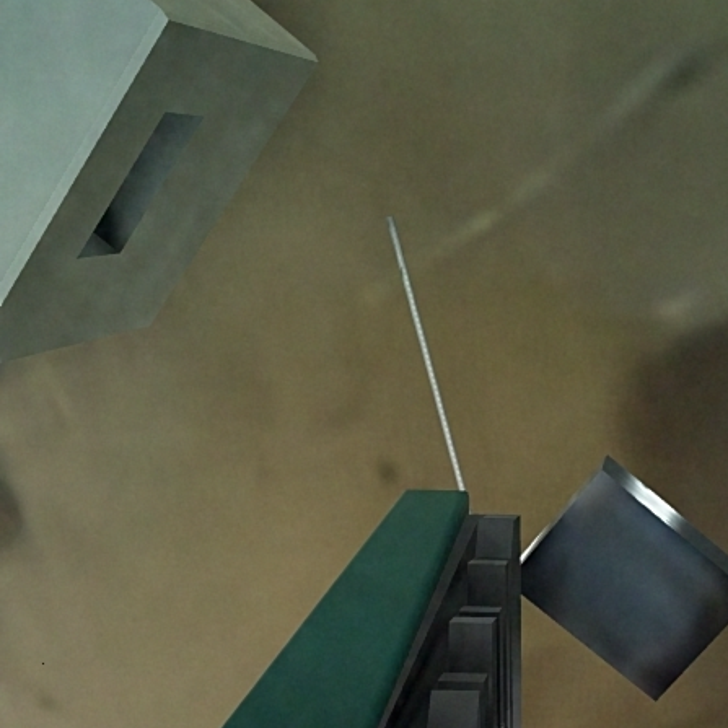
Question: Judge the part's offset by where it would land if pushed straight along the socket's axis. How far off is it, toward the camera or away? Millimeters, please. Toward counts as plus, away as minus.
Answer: +5.1 mm
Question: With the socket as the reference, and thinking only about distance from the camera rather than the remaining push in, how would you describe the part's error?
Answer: Closer to the camera than the target
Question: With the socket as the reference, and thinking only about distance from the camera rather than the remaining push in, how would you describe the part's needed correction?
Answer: Further from the camera
